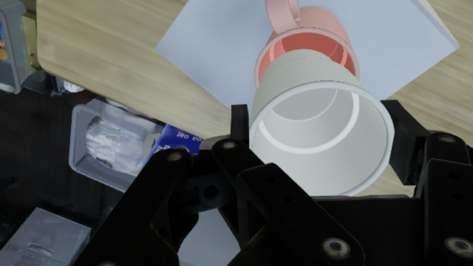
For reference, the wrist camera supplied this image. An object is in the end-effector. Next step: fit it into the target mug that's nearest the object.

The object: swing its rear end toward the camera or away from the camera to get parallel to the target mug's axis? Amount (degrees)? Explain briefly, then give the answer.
Leading end at (299, 87)
50 mm back along its center line: (313, 131)
If it were straight, that would be at (293, 139)
The difference has a component of 8.9 px toward the camera
At about 1.71 px/mm, that's 8.9 / 1.71 = 5.2 mm
Its rear end leans asin(5.2 / 50) = 6° that way, so its leading end points away from the camera
Answer: Away, 6°
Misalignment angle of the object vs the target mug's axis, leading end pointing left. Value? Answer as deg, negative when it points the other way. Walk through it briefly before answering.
Leading end at (299, 87)
50 mm back along its center line: (313, 131)
If it were straight, that would be at (293, 139)
The difference has a component of 18.7 px right
At about 2.17 px/mm, that's 18.7 / 2.17 = 8.6 mm
Its rear end leans asin(8.6 / 50) = 10° that way, so its leading end points left
Answer: 10
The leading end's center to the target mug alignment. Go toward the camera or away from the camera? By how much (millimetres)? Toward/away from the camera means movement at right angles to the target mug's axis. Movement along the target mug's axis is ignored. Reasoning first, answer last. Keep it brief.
Leading end at (299, 87), target mug at (305, 78)
Gap along the axis ≈ 9.2 mm
Pushed straight in, it lands at (300, 79)
Its miss has a component of 1.2 px away from the camera
Scale that way ≈ 1.48 px/mm
Offset = 1.2 / 1.48 = 0.8 mm
Answer: Toward, 0.8 mm
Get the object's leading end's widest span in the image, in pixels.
82 px
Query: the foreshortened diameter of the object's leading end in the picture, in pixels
72 px
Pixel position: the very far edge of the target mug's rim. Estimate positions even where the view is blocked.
(300, 118)
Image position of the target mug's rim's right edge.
(354, 83)
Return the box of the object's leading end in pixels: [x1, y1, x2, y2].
[260, 48, 340, 121]
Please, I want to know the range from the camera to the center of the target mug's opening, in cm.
21.8 cm
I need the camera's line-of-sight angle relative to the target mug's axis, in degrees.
28°
